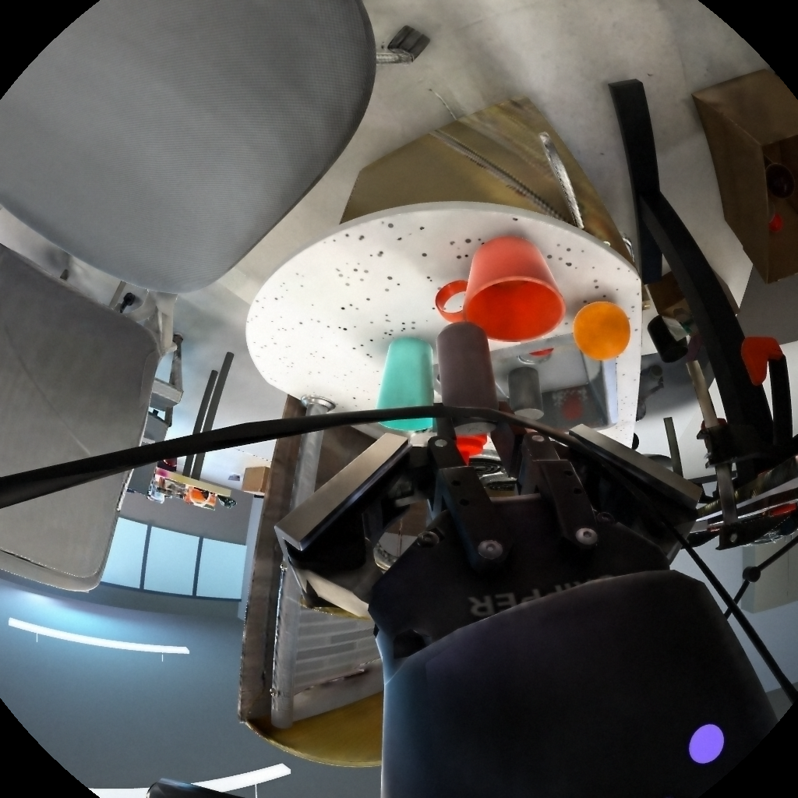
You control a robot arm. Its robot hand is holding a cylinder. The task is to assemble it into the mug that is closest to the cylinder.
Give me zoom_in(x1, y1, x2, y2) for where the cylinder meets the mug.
zoom_in(310, 230, 630, 550)
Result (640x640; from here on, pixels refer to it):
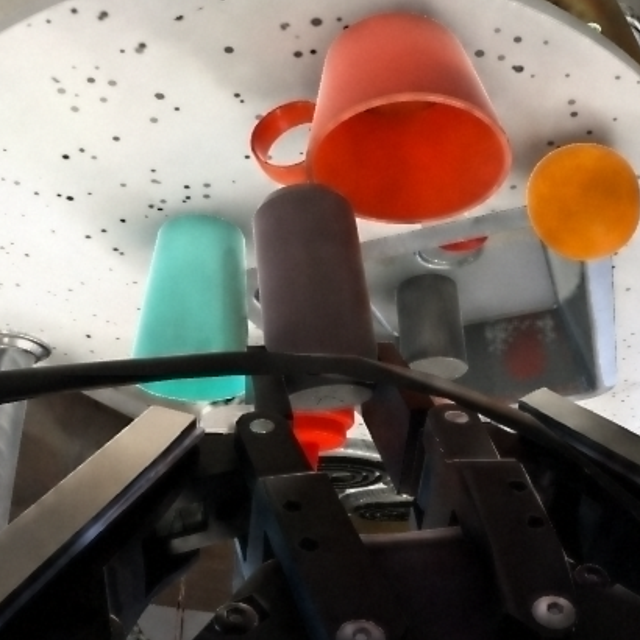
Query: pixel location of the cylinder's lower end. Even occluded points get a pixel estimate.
(301, 206)
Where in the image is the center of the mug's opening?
(409, 167)
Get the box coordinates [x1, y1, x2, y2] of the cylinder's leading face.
[256, 180, 346, 230]
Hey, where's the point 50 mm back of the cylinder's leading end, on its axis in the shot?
(324, 382)
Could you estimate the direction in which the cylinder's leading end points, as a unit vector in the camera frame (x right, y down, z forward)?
[-0.04, -0.92, 0.38]
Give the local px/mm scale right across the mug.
3.6
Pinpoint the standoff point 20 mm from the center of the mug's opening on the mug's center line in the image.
(416, 227)
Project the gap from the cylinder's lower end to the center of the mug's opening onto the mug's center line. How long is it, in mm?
11.9 mm
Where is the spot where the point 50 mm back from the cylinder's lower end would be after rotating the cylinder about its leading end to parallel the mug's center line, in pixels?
(299, 380)
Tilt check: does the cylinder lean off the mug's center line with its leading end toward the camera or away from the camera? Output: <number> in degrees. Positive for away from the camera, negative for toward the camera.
-4
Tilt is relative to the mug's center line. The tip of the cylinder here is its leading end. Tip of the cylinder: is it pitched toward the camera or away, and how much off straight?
Toward, 4°
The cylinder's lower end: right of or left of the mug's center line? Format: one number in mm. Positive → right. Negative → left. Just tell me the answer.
-30.3
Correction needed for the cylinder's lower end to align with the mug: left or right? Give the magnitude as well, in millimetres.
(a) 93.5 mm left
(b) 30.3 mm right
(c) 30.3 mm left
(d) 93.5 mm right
b
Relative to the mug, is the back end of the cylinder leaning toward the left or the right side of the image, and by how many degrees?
Toward the right side, 7 degrees
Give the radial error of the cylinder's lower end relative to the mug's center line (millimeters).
30.3 mm
